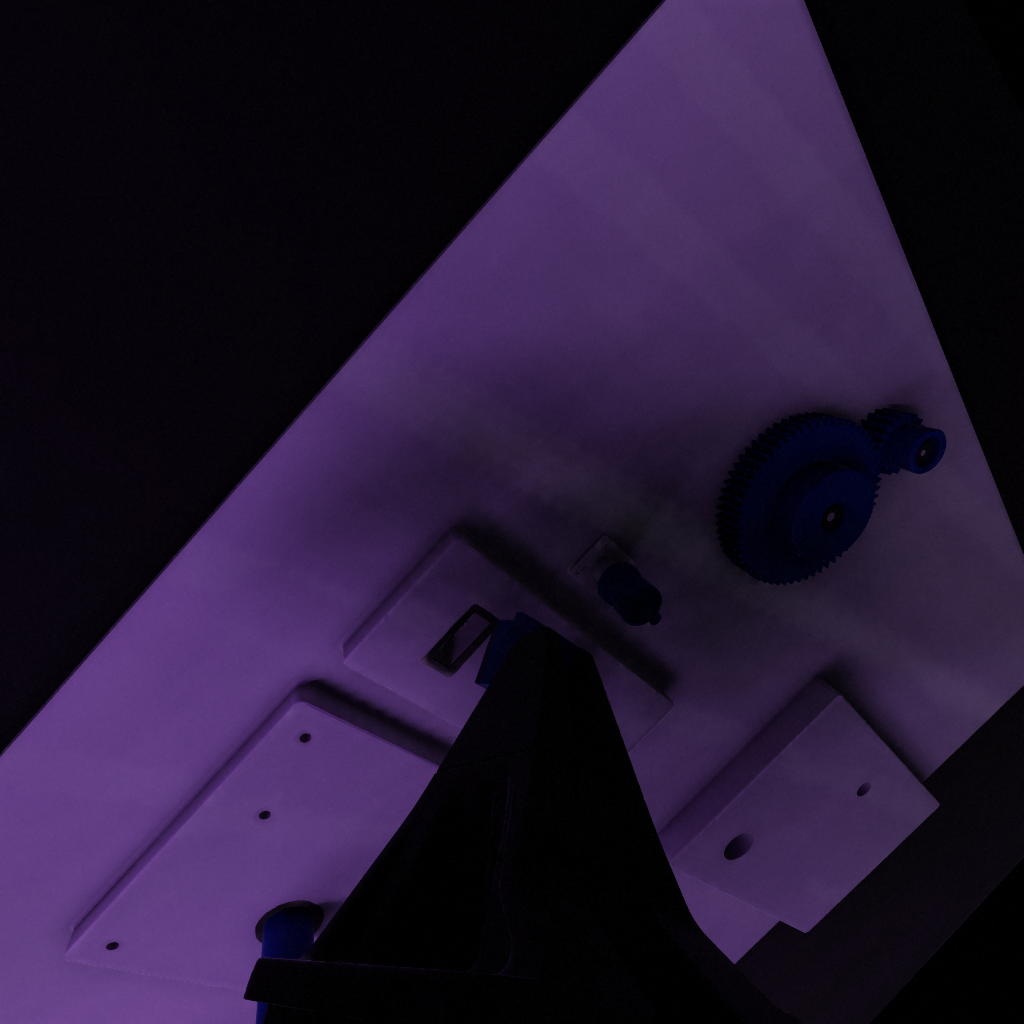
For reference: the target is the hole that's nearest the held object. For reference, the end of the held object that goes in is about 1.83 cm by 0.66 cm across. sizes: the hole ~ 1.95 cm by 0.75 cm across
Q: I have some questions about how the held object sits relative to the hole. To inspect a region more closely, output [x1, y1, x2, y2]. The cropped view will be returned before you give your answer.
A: [380, 560, 550, 730]
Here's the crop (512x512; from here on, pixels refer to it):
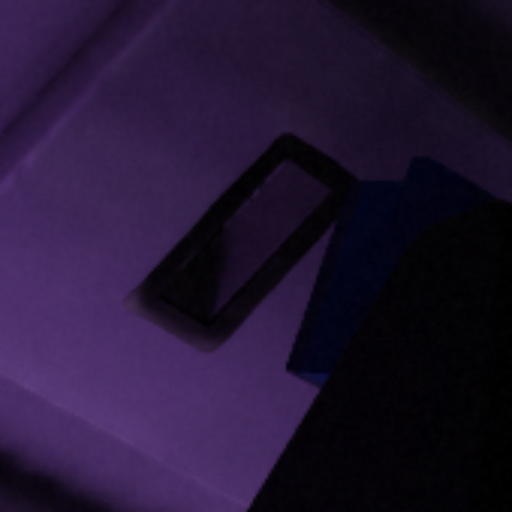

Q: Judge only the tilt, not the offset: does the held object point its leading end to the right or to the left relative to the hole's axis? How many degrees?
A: left, 33 degrees

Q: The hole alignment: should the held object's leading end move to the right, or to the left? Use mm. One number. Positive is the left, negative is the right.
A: +6.8

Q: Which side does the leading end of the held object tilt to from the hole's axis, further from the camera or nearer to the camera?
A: further

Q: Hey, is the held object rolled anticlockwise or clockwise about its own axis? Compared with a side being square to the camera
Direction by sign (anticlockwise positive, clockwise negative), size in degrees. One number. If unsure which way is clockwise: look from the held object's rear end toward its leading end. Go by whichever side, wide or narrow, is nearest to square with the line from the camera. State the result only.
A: -21

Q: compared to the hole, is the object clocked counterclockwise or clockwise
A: counterclockwise

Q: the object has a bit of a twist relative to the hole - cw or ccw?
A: ccw

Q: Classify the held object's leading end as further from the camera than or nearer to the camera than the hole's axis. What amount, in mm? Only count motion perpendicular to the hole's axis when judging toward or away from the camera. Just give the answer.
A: nearer, 2.9 mm

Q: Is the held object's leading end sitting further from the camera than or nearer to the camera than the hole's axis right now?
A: nearer
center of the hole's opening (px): (247, 244)
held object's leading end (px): (343, 287)
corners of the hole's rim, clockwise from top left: (285, 157), (337, 193), (209, 329), (155, 296)
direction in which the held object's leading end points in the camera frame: [-0.66, 0.17, 0.73]
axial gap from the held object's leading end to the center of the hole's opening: 15.7 mm
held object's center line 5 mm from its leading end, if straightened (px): (358, 320)
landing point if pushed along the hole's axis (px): (299, 194)
